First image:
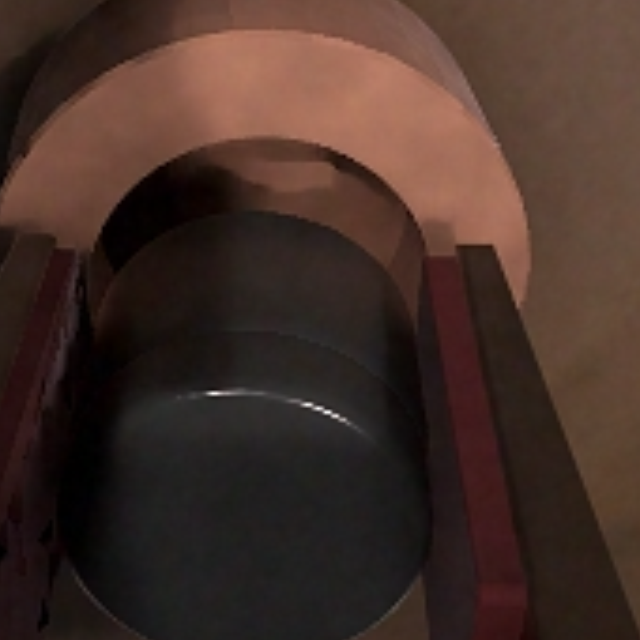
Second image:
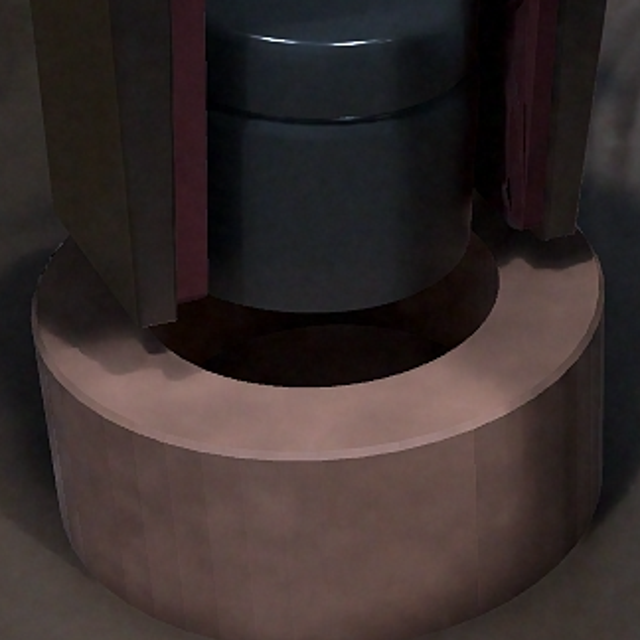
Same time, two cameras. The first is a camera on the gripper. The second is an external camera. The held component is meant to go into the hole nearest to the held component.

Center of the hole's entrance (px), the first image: (259, 293)
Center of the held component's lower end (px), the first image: (254, 353)
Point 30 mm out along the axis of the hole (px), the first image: (278, 496)
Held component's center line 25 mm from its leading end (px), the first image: (244, 525)
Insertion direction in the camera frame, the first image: [-0.05, -0.53, 0.84]
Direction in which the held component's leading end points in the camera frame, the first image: [0.03, -0.52, 0.86]
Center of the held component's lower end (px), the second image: (305, 222)
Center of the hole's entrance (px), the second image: (320, 283)
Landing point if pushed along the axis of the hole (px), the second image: (308, 260)
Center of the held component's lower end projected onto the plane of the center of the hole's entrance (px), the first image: (252, 329)

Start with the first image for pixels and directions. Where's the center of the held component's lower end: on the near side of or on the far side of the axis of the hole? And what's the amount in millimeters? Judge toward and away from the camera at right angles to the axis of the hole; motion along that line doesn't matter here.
Far side, 4.2 mm

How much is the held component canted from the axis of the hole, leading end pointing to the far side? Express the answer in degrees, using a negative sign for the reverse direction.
2

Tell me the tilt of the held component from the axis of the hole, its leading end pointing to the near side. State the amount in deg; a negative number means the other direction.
-2

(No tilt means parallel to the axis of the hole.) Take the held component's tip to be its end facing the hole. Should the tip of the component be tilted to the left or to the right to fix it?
The tip should be tilted to the left.

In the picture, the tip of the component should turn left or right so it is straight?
left
